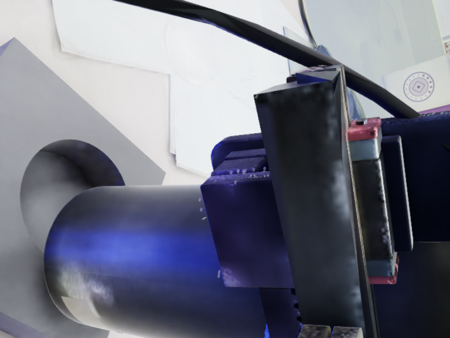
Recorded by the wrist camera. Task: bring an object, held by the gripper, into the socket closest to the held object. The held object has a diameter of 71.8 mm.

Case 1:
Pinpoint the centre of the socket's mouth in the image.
[80, 202]
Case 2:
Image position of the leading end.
[98, 253]
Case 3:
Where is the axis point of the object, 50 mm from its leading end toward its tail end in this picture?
[170, 260]
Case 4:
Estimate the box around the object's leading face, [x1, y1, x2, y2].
[41, 188, 144, 322]
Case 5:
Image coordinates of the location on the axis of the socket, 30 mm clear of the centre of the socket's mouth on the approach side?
[115, 192]
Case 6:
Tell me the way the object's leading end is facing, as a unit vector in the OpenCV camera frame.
[-0.82, 0.03, 0.56]
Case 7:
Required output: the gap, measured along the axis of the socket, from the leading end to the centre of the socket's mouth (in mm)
18.8 mm
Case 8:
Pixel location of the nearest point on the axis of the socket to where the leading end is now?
[101, 196]
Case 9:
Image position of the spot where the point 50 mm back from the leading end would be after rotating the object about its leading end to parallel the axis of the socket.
[167, 242]
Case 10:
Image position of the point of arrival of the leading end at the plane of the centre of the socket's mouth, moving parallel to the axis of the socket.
[77, 257]
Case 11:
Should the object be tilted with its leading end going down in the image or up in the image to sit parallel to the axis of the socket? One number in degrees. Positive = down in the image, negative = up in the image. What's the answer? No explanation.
10
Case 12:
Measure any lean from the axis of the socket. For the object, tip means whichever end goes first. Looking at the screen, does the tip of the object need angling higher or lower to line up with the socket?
Lower
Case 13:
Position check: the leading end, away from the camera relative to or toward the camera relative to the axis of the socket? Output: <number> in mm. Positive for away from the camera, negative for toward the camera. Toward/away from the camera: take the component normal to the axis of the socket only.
-9.6
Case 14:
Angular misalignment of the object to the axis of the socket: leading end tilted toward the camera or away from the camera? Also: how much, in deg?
toward, 1 degree
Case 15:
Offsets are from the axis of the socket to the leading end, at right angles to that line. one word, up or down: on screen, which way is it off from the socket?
down
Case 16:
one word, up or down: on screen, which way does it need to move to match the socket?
up
